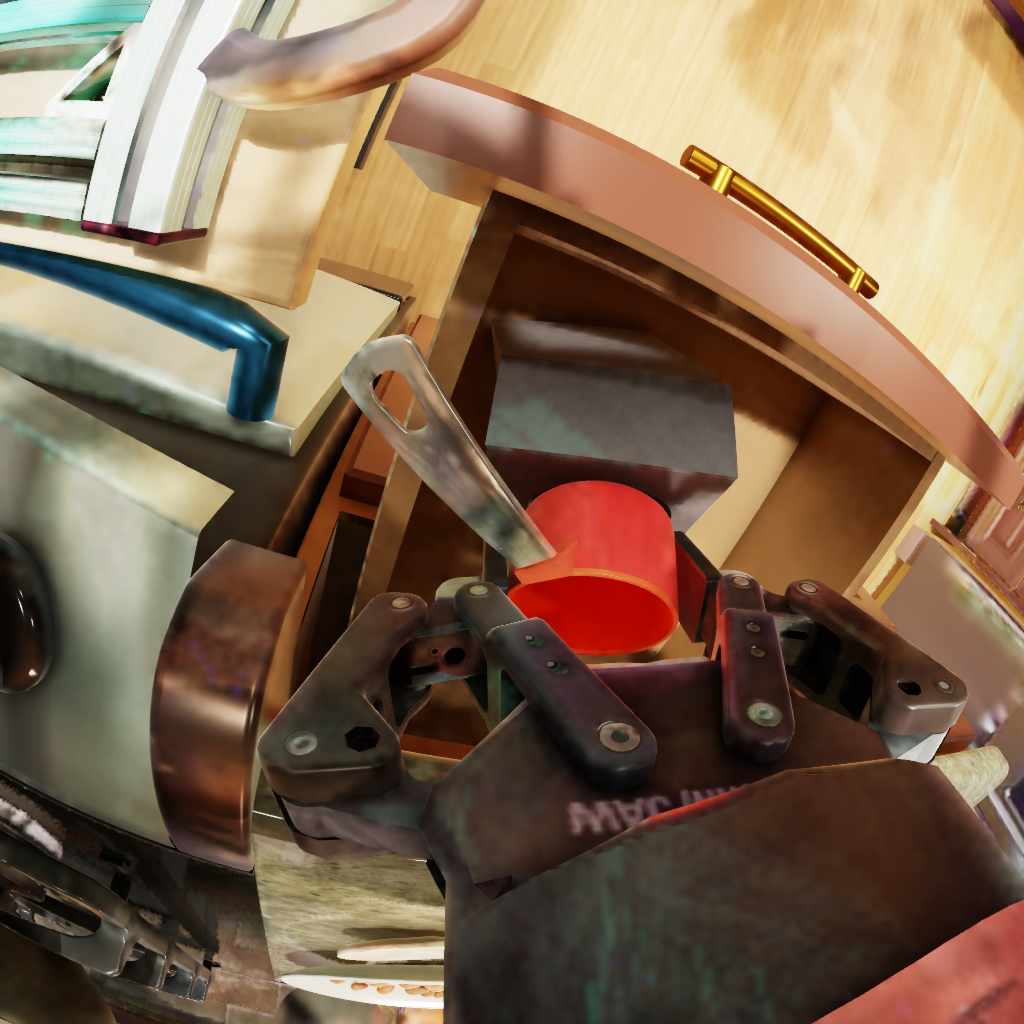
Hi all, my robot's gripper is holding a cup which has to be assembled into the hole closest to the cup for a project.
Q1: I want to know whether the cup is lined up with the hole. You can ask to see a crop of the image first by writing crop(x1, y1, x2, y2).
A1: crop(440, 320, 750, 630)
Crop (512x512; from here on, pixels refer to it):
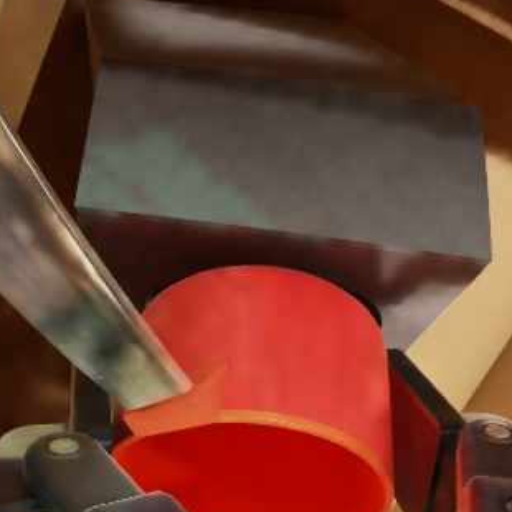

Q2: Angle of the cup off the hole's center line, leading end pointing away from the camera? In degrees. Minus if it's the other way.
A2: 18

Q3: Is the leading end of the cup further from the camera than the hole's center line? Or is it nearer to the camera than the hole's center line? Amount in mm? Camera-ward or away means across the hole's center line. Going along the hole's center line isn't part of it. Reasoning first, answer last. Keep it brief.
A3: Leading end at x=260, y=341, hole at x=263, y=319
Gap along the axis ≈ 11.3 mm
Pushed straight in, it lands at x=264, y=290
Its miss has a component of 28.7 px nearer to the camera
Scale that way ≈ 1.72 px/mm
Offset = 28.7 / 1.72 = 16.7 mm
=> 16.7 mm nearer
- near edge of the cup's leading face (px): x=266, y=259
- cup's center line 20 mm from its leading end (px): x=253, y=425
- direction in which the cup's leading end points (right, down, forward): [0.17, -0.77, 0.61]
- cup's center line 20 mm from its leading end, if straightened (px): x=251, y=437
